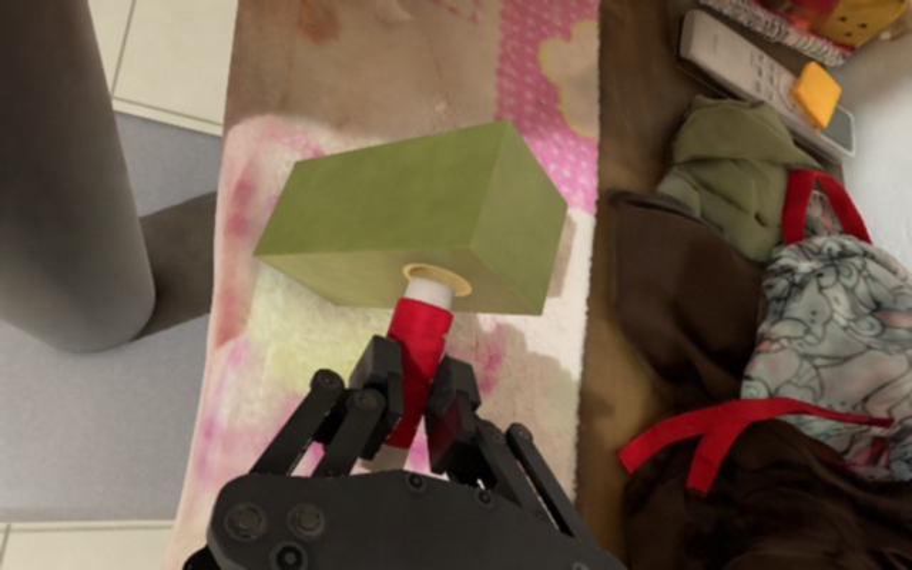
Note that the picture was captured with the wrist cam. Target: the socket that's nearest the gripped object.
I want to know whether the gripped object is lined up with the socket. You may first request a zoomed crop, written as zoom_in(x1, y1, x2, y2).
zoom_in(330, 230, 600, 500)
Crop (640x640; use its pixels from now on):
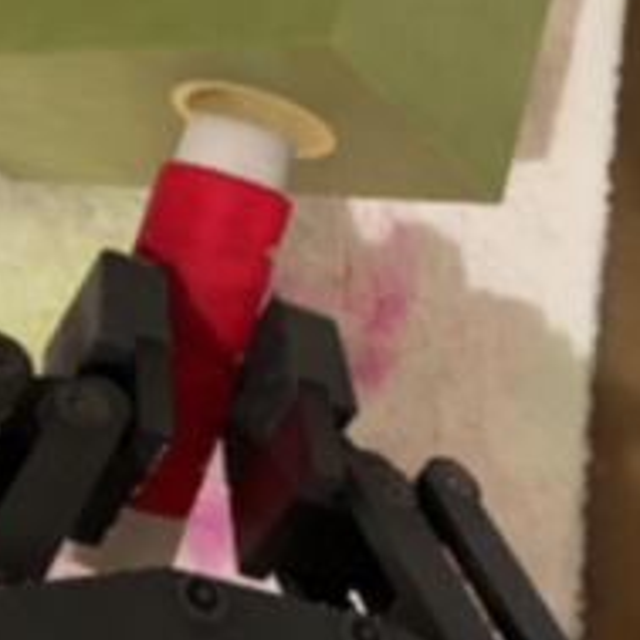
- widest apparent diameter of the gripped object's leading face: 111 px
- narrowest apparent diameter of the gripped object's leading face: 17 px
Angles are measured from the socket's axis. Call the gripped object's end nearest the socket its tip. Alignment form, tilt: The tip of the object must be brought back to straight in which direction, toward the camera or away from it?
The tip must be brought back 11.3° away from the camera.
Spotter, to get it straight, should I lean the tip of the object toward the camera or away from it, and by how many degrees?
Away from the camera, 11.3°
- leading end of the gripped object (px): (243,130)
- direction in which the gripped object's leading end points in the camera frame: [0.29, -0.94, 0.16]
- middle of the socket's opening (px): (253,121)
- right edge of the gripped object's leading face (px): (296,147)
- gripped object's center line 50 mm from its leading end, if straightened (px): (121,507)
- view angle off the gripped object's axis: 81.2°
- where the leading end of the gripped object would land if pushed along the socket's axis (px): (248,115)
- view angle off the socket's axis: 69.5°
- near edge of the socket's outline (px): (261,96)
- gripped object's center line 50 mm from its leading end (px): (123,504)
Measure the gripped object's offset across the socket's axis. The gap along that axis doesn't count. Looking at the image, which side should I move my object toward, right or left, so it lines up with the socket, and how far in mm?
Right, 0.8 mm
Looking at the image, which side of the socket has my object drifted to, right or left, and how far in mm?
Left, 0.8 mm
